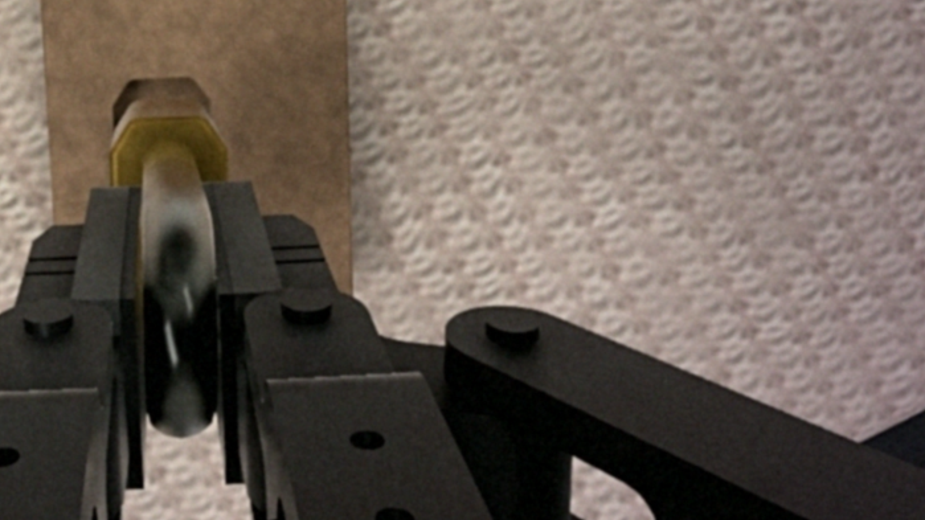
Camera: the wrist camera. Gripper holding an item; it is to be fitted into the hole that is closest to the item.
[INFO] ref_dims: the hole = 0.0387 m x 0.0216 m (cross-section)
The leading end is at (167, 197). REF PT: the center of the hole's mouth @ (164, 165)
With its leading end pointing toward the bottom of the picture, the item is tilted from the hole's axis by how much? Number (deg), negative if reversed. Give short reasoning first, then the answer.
Leading end at (167, 197)
50 mm back along its center line: (173, 258)
If it were straight, that would be at (177, 292)
The difference has a component of 33.4 px toward the top of the picture
At about 6.98 px/mm, that's 33.4 / 6.98 = 4.8 mm
Its rear end leans asin(4.8 / 50) = 6° that way, so its leading end points toward the bottom of the picture
=> 6
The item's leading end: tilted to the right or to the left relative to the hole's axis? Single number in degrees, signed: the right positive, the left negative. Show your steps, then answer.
Leading end at (167, 197)
50 mm back along its center line: (173, 258)
If it were straight, that would be at (177, 292)
The difference has a component of 4.1 px to the left
At about 7.23 px/mm, that's 4.1 / 7.23 = 0.6 mm
Its rear end leans asin(0.6 / 50) = 1° that way, so its leading end points to the right
=> 1
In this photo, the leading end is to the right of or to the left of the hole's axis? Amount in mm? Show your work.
Leading end at (167, 197), hole at (164, 165)
Gap along the axis ≈ 42.9 mm
Pushed straight in, it lands at (161, 144)
Its miss has a component of 2.6 px to the left
Scale that way ≈ 4.61 px/mm
Offset = 2.6 / 4.61 = 0.6 mm
=> Left, 0.6 mm
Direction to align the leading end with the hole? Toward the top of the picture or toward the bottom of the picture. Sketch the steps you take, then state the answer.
Leading end at (167, 197), hole at (164, 165)
Gap along the axis ≈ 42.9 mm
Pushed straight in, it lands at (161, 144)
Its miss has a component of 20.6 px toward the top of the picture
Scale that way ≈ 4.51 px/mm
Offset = 20.6 / 4.51 = 4.6 mm
=> Down
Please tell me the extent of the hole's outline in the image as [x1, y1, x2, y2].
[112, 77, 216, 252]
